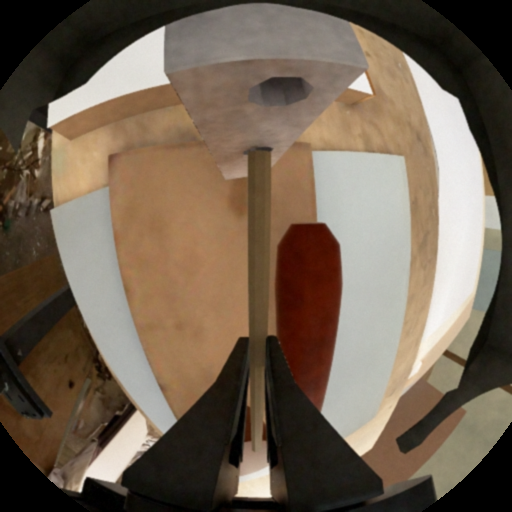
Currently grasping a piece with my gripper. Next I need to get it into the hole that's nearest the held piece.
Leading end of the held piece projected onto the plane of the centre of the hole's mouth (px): (258, 146)
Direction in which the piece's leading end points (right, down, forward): [0.00, -0.96, -0.28]

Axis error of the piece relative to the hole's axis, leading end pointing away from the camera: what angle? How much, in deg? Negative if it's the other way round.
-1

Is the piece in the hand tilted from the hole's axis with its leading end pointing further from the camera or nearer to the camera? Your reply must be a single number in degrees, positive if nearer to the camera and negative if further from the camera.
+1

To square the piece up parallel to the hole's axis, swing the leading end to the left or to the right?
Left

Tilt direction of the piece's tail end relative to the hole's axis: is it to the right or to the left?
Left
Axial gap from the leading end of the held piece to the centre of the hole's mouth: 2.5 mm
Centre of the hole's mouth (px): (258, 151)
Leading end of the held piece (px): (259, 152)

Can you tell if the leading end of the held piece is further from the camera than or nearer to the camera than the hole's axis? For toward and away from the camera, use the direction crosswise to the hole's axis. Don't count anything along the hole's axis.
Nearer

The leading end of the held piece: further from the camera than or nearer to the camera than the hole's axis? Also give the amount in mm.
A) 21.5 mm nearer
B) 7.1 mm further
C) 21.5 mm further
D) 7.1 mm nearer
D
